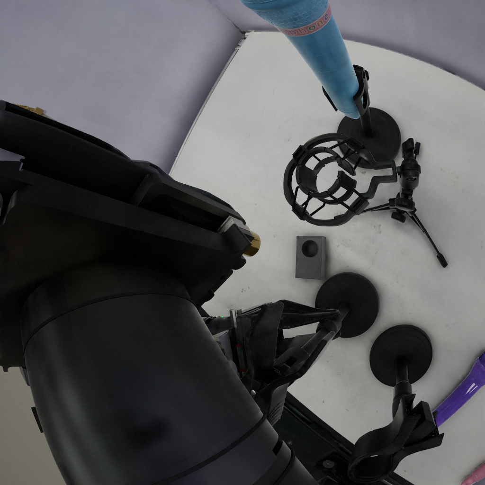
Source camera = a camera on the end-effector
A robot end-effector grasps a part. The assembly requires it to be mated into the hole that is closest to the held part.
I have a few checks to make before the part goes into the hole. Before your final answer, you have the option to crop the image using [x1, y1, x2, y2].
[200, 170, 340, 310]
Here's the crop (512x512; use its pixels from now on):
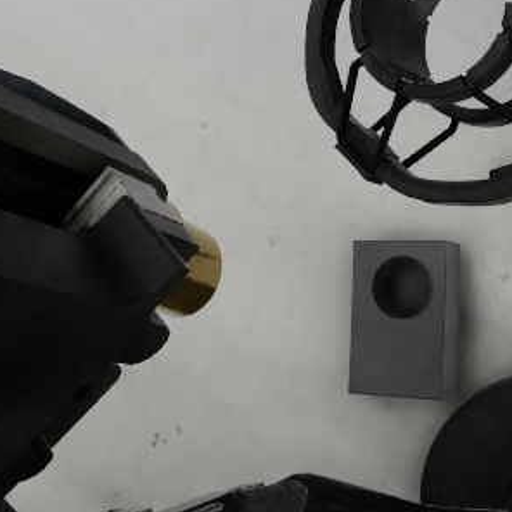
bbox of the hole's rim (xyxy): [372, 255, 431, 319]
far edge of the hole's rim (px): (372, 286)
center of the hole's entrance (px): (401, 287)

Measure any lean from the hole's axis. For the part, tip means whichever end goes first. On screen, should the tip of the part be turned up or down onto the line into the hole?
up

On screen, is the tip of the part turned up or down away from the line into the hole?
down

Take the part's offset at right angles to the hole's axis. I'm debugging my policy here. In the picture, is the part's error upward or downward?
Upward

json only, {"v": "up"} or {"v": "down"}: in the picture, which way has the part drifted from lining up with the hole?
{"v": "up"}
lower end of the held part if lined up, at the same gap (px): (189, 277)
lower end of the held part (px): (185, 272)
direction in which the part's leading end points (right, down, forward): [0.61, 0.25, 0.75]
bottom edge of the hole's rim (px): (399, 319)

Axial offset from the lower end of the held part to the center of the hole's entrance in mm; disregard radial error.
Hard to tell at this size: roughly 171 to 212 mm. A closer look would settle it.
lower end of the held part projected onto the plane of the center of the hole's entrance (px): (398, 284)
